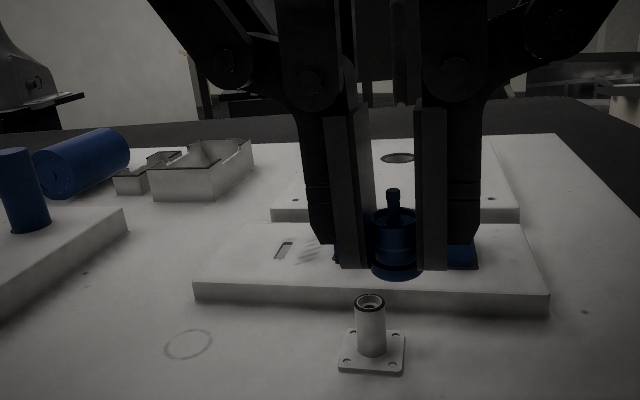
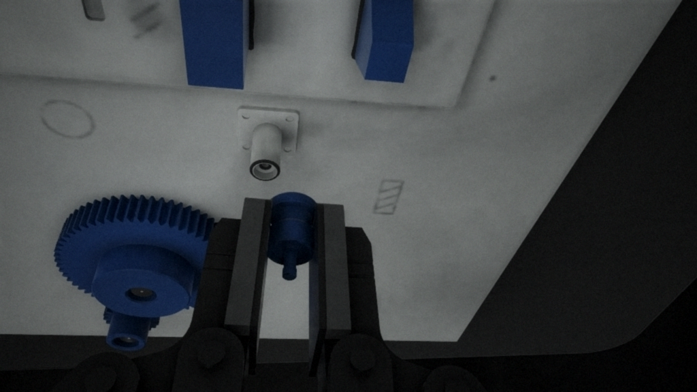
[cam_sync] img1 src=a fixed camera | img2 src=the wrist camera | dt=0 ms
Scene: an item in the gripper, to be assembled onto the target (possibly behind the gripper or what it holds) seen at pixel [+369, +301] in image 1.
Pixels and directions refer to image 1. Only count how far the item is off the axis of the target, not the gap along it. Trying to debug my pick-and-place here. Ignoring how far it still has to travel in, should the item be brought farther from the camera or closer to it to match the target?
Farther

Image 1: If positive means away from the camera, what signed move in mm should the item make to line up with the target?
+2.2 mm

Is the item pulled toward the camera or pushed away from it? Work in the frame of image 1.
pulled

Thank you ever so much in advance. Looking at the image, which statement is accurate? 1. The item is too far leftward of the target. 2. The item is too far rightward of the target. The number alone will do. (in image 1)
2

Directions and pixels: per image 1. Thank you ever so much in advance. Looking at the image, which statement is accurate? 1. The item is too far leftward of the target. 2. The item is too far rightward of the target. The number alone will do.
2
